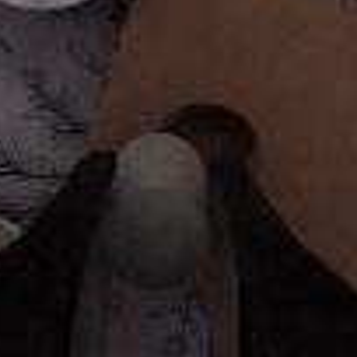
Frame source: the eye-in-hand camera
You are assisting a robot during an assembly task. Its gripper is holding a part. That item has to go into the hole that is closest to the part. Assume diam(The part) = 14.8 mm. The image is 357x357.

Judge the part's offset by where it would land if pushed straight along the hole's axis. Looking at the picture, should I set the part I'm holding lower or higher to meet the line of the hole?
lower
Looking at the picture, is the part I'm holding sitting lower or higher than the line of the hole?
higher
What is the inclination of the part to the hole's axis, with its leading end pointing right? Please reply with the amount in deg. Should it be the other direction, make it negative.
+1
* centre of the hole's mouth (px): (205, 158)
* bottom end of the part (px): (158, 177)
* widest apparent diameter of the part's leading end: 92 px
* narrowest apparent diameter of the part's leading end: 89 px
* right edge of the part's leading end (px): (204, 177)
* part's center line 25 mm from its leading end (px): (155, 228)
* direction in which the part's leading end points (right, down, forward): [-0.02, -0.12, 0.99]
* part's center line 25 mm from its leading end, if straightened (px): (157, 229)
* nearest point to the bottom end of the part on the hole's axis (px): (210, 190)
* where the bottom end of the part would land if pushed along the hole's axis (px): (159, 146)
